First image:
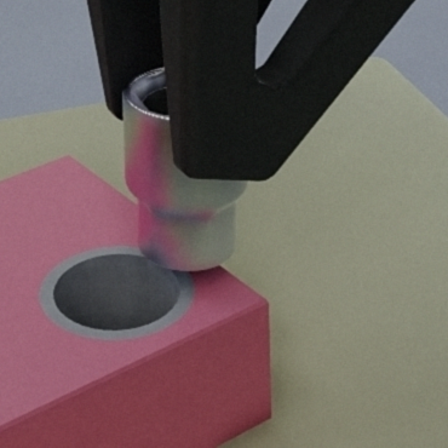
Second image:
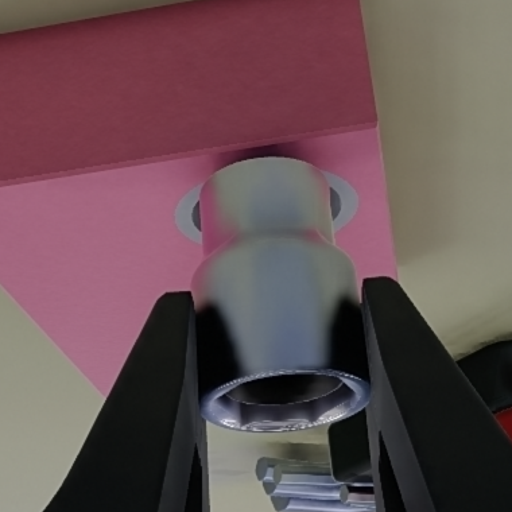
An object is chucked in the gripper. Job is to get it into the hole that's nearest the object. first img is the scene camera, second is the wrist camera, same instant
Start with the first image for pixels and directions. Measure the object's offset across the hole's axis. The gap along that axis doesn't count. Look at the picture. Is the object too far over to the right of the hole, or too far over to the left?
right

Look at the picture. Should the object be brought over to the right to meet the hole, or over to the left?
left

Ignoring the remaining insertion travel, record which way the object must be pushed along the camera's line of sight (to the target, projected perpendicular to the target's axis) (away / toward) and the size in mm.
Toward, 5.5 mm

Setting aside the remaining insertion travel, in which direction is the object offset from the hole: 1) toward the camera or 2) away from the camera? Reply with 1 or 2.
2

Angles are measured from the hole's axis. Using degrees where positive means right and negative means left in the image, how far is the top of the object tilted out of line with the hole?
2°
